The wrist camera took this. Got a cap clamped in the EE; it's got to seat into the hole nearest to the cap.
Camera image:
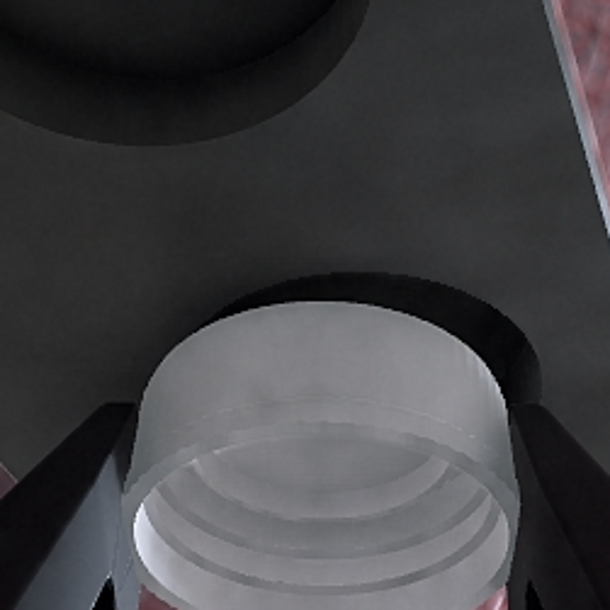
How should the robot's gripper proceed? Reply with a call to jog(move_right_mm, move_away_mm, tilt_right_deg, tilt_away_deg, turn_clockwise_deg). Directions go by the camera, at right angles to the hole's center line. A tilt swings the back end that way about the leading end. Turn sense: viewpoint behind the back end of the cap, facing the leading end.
jog(3.1, 0.3, 0, 0, 0)
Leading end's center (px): (324, 408)
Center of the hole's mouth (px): (357, 395)
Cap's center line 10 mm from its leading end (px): (322, 505)
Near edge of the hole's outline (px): (358, 271)
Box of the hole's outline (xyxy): [173, 272, 541, 496]
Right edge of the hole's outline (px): (541, 394)
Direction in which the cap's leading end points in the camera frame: [0.01, -0.64, 0.77]
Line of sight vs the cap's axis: 54.4°
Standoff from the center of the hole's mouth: 1.7 mm
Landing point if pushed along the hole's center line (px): (324, 393)
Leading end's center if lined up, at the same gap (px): (357, 409)
